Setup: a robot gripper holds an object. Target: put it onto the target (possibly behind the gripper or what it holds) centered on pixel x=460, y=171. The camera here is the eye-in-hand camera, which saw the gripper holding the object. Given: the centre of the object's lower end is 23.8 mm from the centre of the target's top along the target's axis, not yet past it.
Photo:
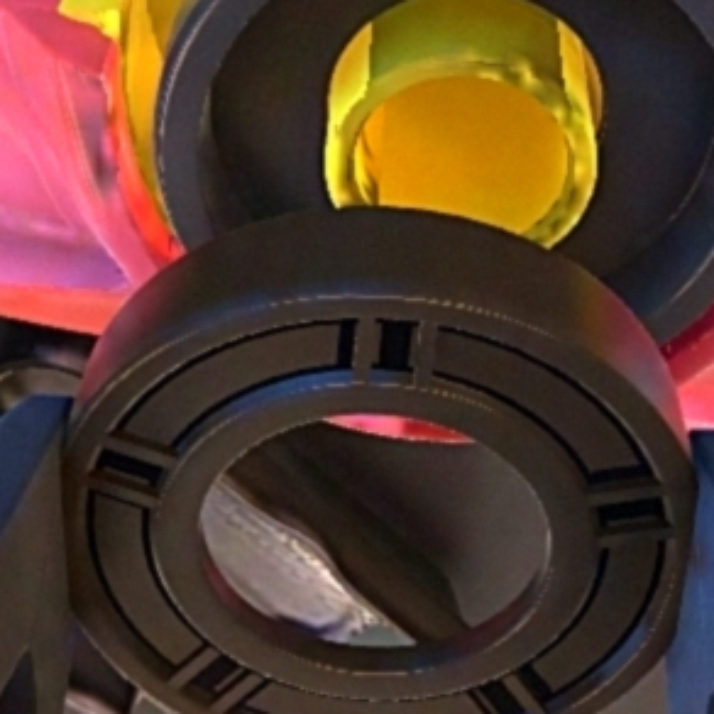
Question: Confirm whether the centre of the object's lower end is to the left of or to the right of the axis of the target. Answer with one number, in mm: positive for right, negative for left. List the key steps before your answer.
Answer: Leading end at (377,450), target at (460,171)
Gap along the axis ≈ 23.8 mm
Pushed straight on, it lands at (386,221)
Its miss has a component of 73.6 px left
Scale that way ≈ 13.42 px/mm
Offset = 73.6 / 13.42 = 5.5 mm
Answer: -5.5
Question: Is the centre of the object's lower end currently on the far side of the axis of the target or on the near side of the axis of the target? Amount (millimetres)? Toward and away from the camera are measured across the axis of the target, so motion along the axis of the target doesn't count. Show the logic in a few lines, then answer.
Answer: Leading end at (377,450), target at (460,171)
Gap along the axis ≈ 23.8 mm
Pushed straight on, it lands at (386,221)
Its miss has a component of 51.2 px to the far side
Scale that way ≈ 10.86 px/mm
Offset = 51.2 / 10.86 = 4.7 mm
Answer: far side, 4.7 mm
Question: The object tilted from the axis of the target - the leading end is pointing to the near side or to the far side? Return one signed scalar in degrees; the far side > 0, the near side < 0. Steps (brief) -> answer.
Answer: Leading end at (377,450)
10 mm back along its center line: (372,572)
If it were straight, that would be at (372,574)
The difference has a component of 2.0 px to the near side
At about 12.02 px/mm, that's 2.0 / 12.02 = 0.2 mm
Its tail end leans asin(0.2 / 10) = 1° that way, so its leading end points to the far side
Answer: 1
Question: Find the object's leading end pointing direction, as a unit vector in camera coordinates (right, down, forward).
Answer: [0.05, -0.49, 0.87]
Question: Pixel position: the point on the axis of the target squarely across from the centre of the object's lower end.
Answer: (465,396)
